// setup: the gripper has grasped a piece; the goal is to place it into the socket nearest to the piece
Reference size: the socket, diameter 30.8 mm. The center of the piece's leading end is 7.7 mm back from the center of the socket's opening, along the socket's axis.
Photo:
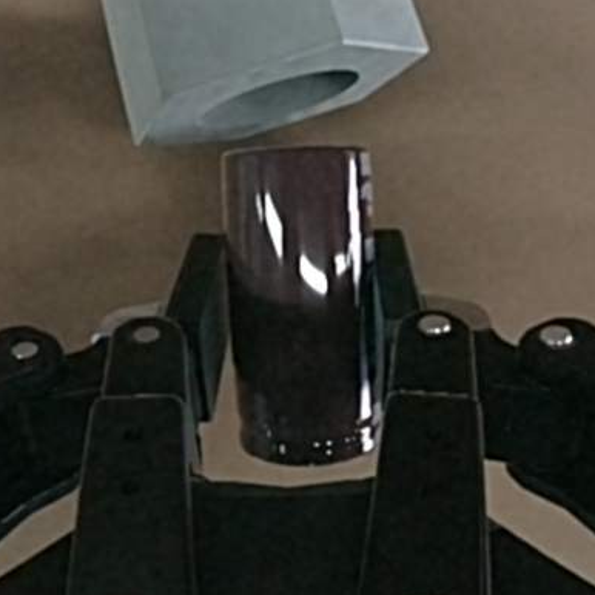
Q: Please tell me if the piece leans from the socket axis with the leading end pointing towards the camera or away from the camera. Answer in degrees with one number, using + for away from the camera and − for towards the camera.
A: -5

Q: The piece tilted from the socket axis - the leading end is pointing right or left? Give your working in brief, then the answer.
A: Leading end at [295, 149]
50 mm back along its center line: [308, 395]
If it were straight, that would be at [370, 390]
The difference has a component of 61.8 px left
At about 5.06 px/mm, that's 61.8 / 5.06 = 12.2 mm
Its rear end leans asin(12.2 / 50) = 14° that way, so its leading end points right
Answer: Right

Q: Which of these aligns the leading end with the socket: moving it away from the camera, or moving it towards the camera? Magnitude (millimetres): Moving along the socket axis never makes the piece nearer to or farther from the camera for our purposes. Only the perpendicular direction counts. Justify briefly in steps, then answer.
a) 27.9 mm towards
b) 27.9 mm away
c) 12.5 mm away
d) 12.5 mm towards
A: Leading end at [295, 149], socket at [279, 101]
Gap along the axis ≈ 7.7 mm
Pushed straight in, it lands at [284, 113]
Its miss has a component of 13.1 px away from the camera
Scale that way ≈ 1.05 px/mm
Offset = 13.1 / 1.05 = 12.5 mm
Answer: d

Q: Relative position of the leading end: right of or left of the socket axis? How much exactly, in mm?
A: 0.2 mm right
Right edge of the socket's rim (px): [359, 77]
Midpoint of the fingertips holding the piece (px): [304, 278]
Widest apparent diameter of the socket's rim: 169 px
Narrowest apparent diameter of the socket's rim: 36 px
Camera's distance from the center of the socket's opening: 12.9 cm
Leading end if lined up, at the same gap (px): [291, 140]
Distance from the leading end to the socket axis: 12.5 mm
